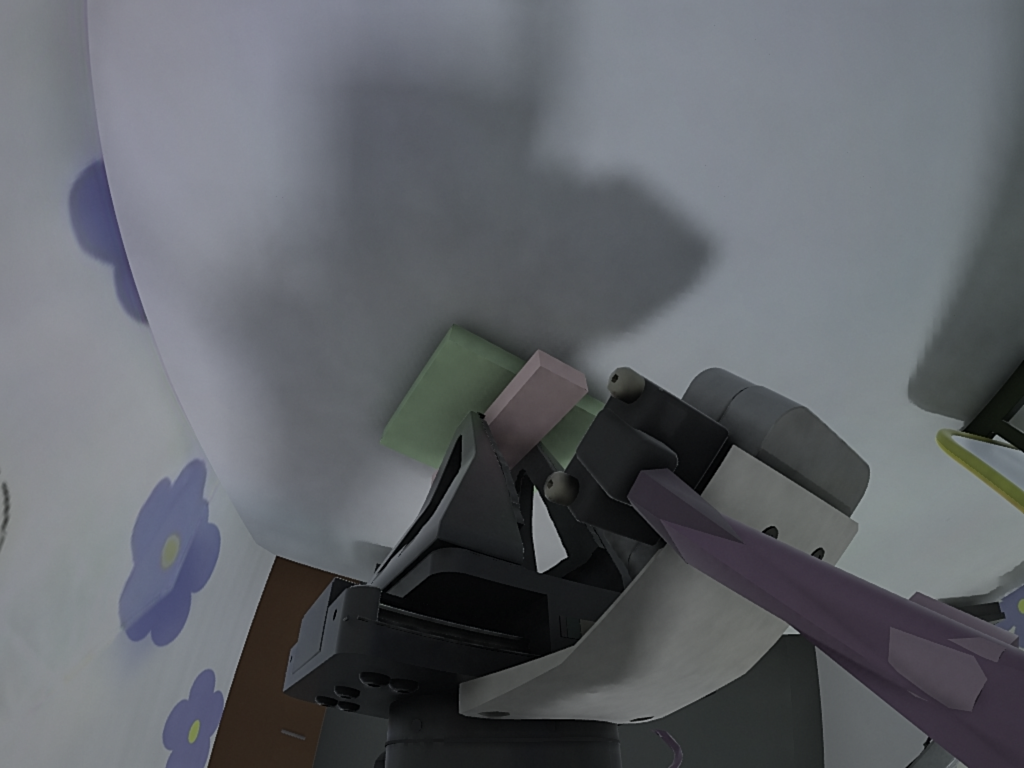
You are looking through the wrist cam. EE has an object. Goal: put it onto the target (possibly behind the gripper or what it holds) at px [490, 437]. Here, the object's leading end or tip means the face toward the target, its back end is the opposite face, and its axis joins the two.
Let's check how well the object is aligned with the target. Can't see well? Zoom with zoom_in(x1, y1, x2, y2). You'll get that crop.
zoom_in(110, 150, 700, 740)
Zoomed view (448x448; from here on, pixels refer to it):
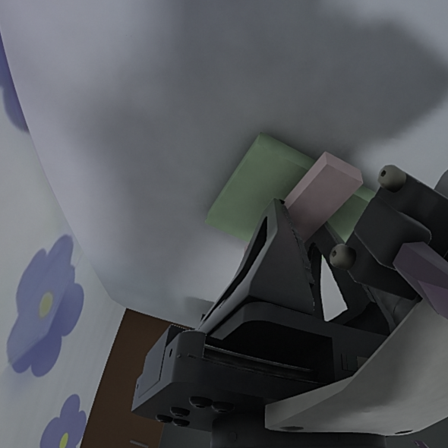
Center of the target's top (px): [288, 218]
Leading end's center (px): [296, 213]
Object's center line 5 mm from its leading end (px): [296, 220]
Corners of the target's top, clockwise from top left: [256, 142], [389, 211], [311, 269], [203, 222]
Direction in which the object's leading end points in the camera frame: [-0.03, -0.64, 0.77]
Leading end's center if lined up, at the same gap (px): [286, 232]
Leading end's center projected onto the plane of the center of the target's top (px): [299, 198]
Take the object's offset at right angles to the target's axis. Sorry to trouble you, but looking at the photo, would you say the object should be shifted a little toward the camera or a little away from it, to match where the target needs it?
away
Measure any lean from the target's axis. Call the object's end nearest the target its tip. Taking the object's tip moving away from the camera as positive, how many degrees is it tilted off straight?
7°
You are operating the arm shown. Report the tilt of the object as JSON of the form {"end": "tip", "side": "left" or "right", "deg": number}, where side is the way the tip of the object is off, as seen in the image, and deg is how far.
{"end": "tip", "side": "left", "deg": 7}
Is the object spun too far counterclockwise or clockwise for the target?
Clockwise
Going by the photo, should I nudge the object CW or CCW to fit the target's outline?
Nudge it 2° CCW.
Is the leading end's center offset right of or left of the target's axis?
Right
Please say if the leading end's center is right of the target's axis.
Yes
